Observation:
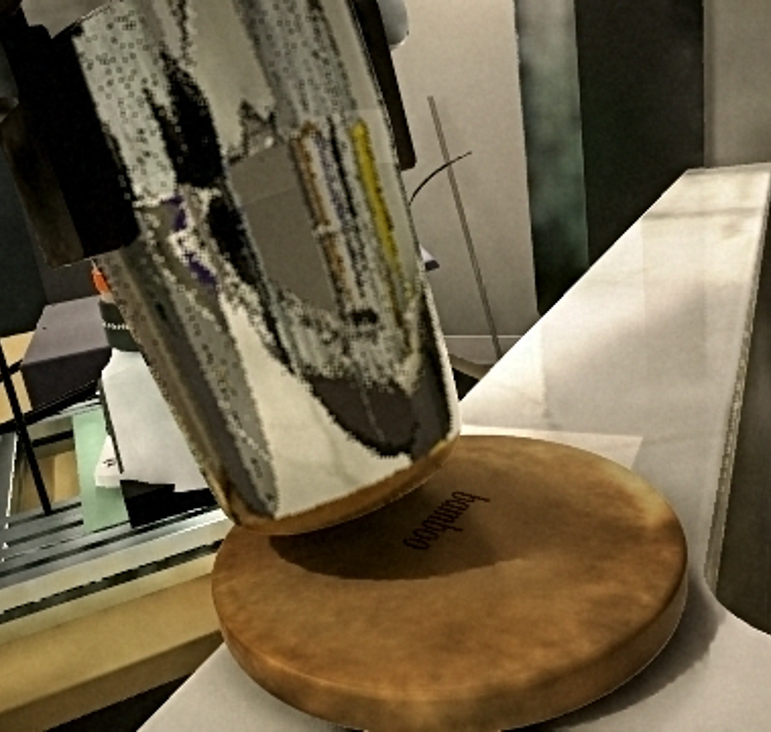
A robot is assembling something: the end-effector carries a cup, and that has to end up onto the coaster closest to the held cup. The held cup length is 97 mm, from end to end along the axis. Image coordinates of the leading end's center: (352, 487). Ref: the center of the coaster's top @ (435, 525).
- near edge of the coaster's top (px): (477, 690)
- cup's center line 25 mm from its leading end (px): (311, 383)
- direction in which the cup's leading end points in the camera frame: [0.36, 0.93, 0.13]
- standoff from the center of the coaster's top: 8 mm
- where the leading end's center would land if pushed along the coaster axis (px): (357, 521)
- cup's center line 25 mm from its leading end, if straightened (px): (334, 381)
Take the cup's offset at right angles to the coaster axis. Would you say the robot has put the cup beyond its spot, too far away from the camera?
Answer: Yes
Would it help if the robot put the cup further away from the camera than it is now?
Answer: No
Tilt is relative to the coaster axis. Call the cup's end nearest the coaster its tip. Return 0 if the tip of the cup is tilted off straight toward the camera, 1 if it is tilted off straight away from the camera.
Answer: 0
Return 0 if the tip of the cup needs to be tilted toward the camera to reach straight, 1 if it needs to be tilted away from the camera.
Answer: 1
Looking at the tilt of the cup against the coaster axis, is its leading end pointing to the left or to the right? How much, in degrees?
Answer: right, 12°
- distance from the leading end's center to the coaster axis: 18 mm
